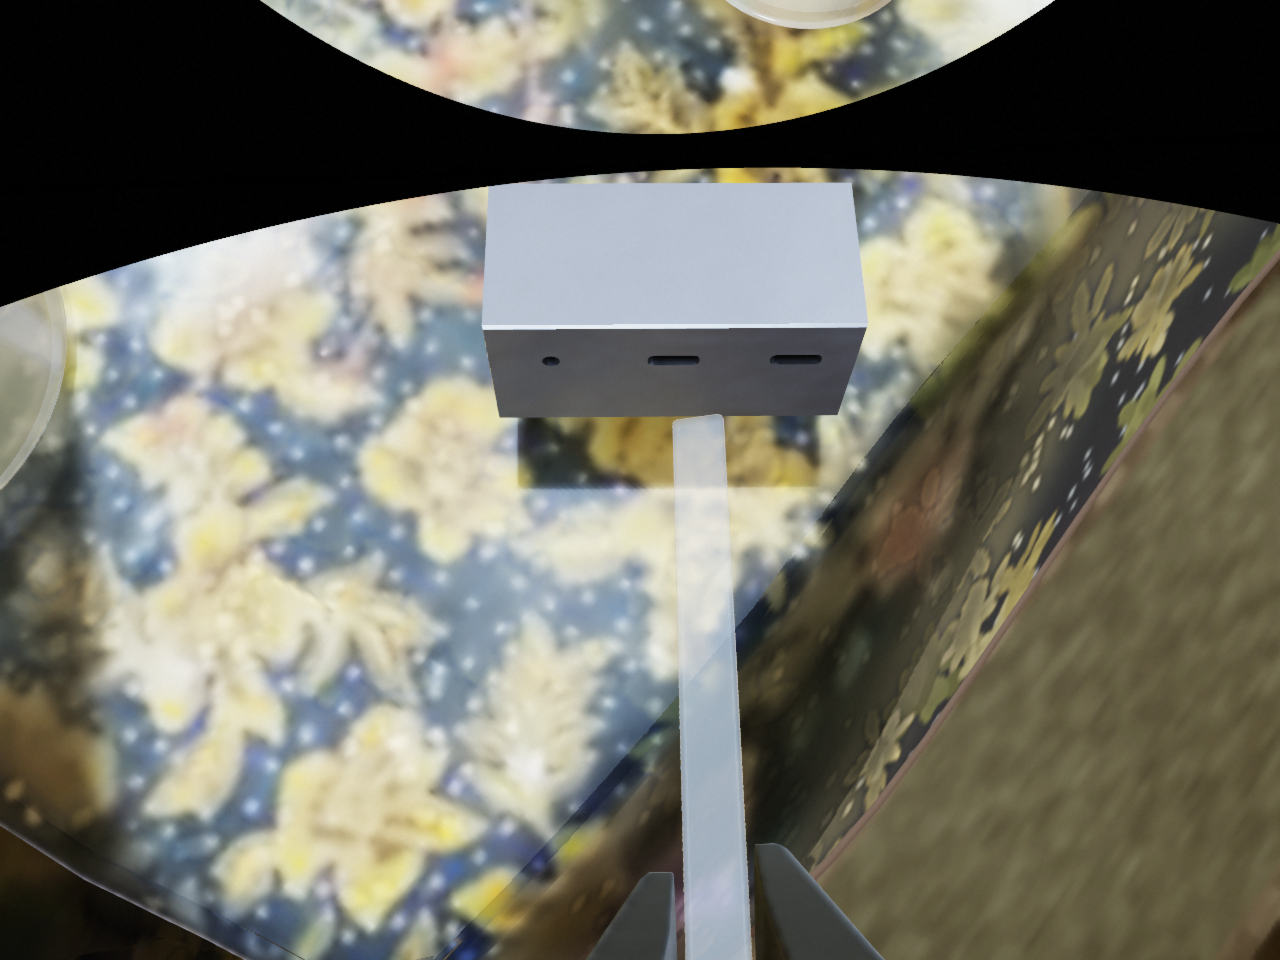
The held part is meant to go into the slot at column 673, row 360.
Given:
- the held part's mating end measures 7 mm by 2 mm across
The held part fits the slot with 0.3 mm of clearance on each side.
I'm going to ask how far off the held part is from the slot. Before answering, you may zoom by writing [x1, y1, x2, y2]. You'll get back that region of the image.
[470, 190, 990, 710]
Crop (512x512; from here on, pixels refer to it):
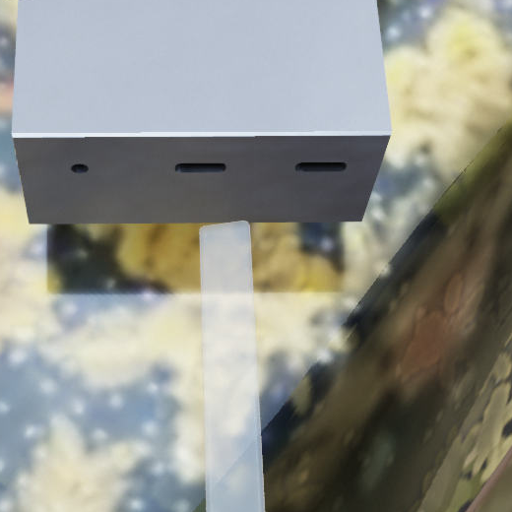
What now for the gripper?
Tilt the held part's rear end 6° away from the camera, pivoting on its leading end. Twist it 14° clockwise, as seen from its rear end. Move the held part 3.1 mm left and 8.1 mm away from the camera. Then slide it straight in.
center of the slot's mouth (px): (200, 167)
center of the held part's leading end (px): (224, 225)
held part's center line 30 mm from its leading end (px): (232, 423)
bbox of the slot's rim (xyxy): [174, 163, 226, 172]
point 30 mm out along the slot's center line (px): (206, 353)
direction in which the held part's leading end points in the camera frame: [-0.01, -0.85, 0.53]
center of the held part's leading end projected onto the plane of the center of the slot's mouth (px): (220, 137)
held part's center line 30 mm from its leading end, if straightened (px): (233, 433)
